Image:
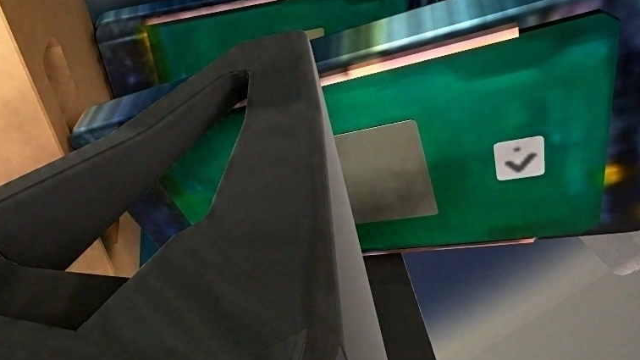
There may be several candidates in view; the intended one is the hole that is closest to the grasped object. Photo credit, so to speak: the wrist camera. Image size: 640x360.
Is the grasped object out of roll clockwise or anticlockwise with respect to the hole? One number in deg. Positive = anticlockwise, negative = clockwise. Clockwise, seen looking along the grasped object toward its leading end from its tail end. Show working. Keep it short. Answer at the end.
Across its leading end, its midline runs from (72, 125) to (177, 251)
Matched to the hole, that would run from (76, 120) to (175, 257)
So it's rolled about 5° anticlockwise
Answer: 5
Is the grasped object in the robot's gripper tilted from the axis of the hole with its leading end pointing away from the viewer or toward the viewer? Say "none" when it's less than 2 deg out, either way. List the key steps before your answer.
If it were straight, the grasped object would be seen about 79° from end-on
It's seen about 53° from end-on
Its tail end leans 79 - 53 = 26° toward the viewer, so its leading end points away from the viewer
Answer: away
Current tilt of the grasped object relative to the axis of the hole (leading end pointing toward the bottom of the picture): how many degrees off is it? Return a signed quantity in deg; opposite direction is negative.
1
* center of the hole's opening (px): (88, 149)
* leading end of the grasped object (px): (131, 196)
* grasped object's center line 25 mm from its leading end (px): (212, 182)
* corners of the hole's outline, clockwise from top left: (54, 29), (120, 208), (117, 248), (40, 60)
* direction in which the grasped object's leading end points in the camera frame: [-0.87, 0.14, 0.47]
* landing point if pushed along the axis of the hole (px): (97, 202)
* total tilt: 26 deg
